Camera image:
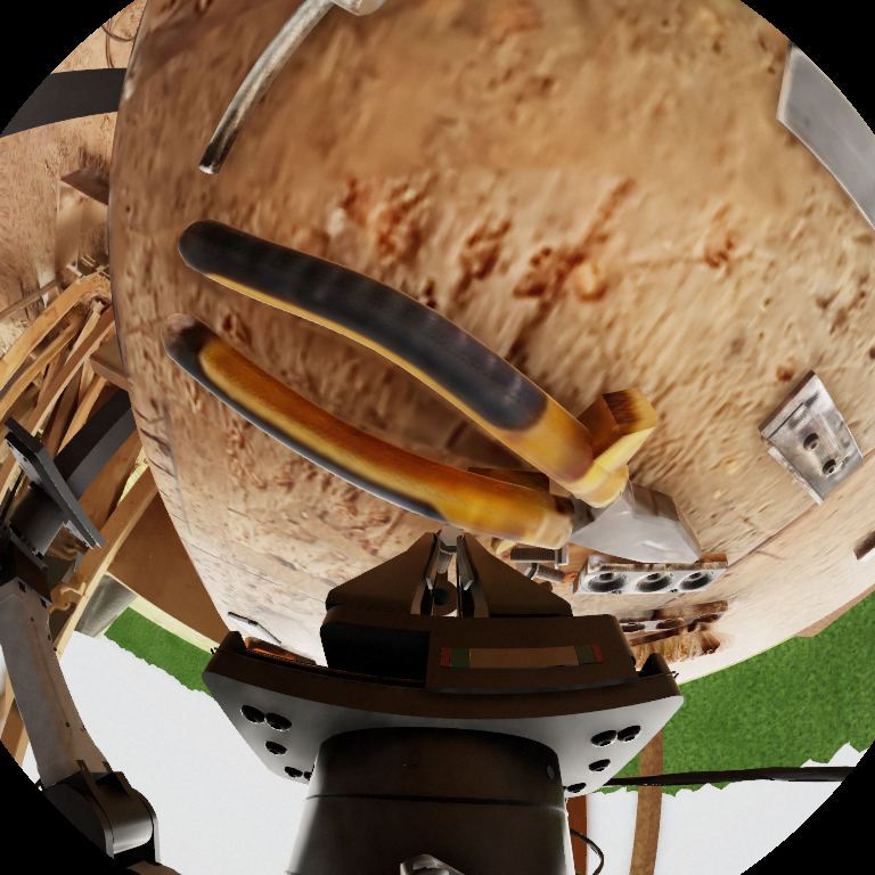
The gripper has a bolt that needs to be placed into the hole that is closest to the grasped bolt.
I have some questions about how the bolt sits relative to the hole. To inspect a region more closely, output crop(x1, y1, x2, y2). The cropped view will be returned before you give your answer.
crop(360, 520, 480, 640)
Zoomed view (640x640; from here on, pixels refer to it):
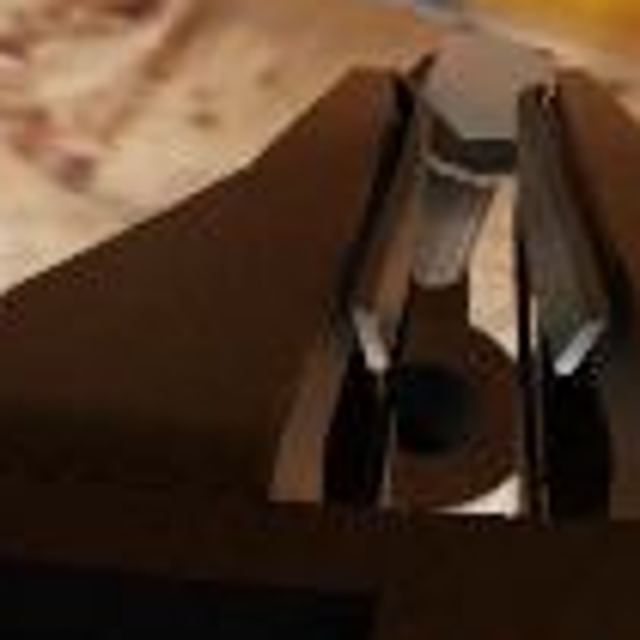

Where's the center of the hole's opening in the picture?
(424, 408)

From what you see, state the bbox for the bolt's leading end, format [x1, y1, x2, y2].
[390, 226, 467, 289]

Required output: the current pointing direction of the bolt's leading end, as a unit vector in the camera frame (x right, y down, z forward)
[-0.19, 0.80, 0.57]

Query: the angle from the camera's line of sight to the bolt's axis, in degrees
35.5

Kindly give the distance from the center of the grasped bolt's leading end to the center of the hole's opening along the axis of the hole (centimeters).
0.33

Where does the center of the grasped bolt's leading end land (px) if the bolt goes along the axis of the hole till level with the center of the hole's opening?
(423, 273)

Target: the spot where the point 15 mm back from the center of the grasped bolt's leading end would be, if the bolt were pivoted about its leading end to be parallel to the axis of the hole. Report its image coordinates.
(456, 177)

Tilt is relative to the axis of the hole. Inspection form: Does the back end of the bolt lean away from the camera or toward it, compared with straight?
The back end leans 8.0° away from the camera.

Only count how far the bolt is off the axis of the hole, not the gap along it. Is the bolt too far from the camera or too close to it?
Too far from the camera, by 12.5 mm.

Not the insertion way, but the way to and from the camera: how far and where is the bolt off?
12.5 mm too far from the camera
